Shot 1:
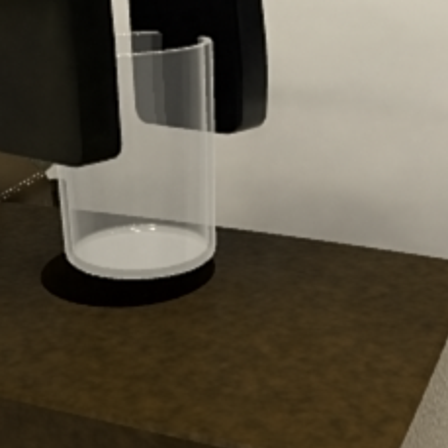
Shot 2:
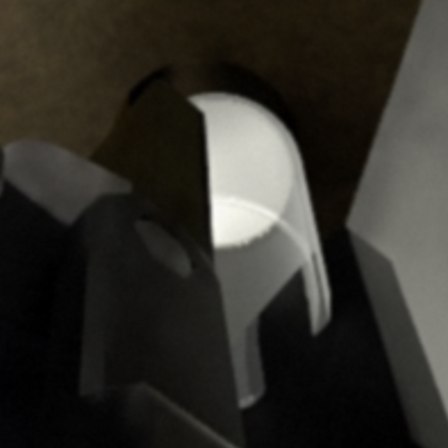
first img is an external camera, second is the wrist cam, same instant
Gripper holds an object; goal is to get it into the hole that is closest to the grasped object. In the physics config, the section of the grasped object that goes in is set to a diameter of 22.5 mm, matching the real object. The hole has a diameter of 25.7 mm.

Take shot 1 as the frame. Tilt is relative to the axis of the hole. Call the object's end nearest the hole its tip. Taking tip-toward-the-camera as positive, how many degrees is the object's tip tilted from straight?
2.9 degrees
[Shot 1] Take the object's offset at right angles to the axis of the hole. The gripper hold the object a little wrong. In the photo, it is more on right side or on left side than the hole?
Right side
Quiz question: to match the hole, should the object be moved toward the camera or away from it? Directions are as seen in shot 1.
Toward it
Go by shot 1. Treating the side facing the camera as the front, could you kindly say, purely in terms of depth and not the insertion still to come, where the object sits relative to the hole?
Behind it
